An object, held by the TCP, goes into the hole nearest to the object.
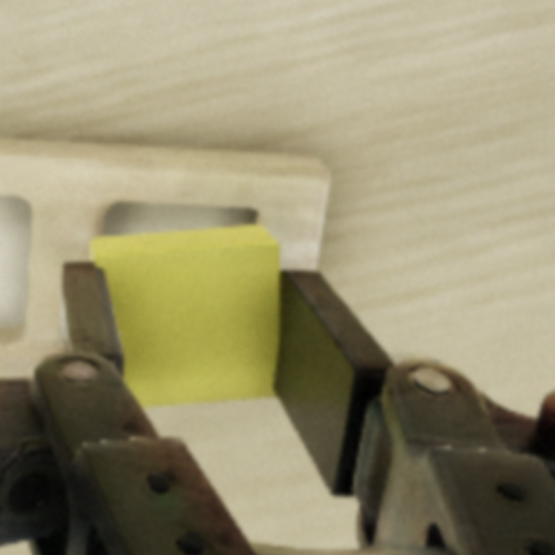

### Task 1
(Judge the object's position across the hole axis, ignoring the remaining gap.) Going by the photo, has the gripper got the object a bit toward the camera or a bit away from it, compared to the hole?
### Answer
A bit toward the camera, 9.9 mm.
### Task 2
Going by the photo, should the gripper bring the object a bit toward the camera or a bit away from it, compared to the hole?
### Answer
A bit away from the camera, 9.9 mm.
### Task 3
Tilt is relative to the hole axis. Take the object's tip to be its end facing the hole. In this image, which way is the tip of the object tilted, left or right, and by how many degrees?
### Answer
Left, 4 degrees
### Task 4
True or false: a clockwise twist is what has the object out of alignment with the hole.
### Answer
False
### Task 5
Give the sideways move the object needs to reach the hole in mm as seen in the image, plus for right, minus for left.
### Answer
+1.3 mm
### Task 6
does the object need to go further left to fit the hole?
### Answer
no
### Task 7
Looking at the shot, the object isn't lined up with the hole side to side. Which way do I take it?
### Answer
Right
